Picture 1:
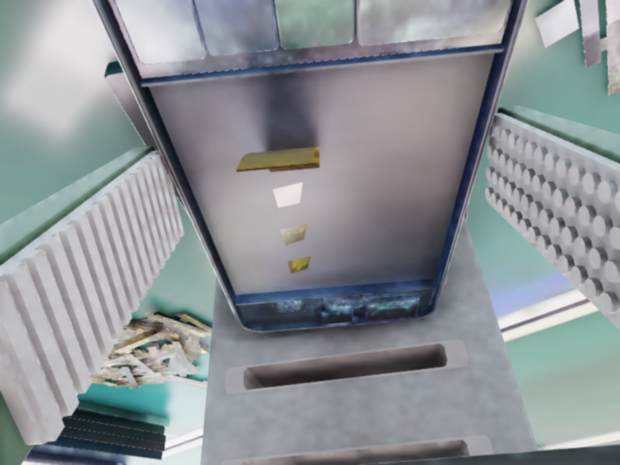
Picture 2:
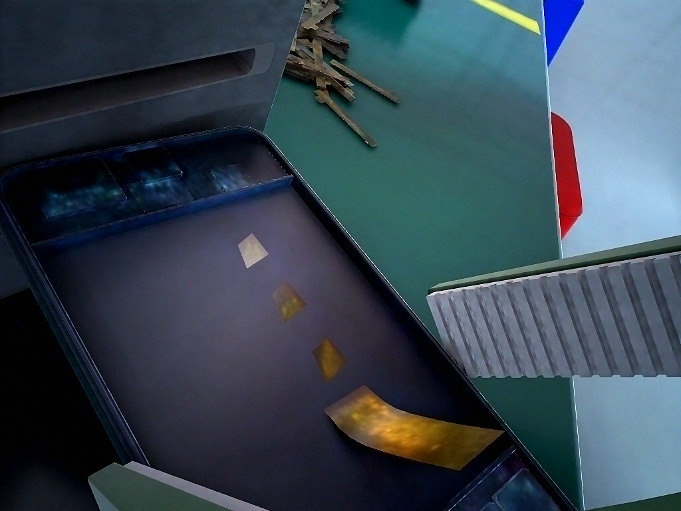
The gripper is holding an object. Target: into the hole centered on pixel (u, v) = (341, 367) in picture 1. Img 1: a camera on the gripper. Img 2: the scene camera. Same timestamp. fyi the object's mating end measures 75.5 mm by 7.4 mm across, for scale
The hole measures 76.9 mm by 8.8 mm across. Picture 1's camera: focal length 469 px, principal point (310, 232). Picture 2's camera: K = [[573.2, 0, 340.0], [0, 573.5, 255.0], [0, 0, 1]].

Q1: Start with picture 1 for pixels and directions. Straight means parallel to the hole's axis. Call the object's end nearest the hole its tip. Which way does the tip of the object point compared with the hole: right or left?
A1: Left
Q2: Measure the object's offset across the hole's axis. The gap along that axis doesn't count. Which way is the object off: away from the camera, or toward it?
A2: away
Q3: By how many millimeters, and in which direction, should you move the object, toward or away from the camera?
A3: 17.4 mm toward the camera
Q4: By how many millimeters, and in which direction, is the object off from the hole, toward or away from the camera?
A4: 17.4 mm away from the camera
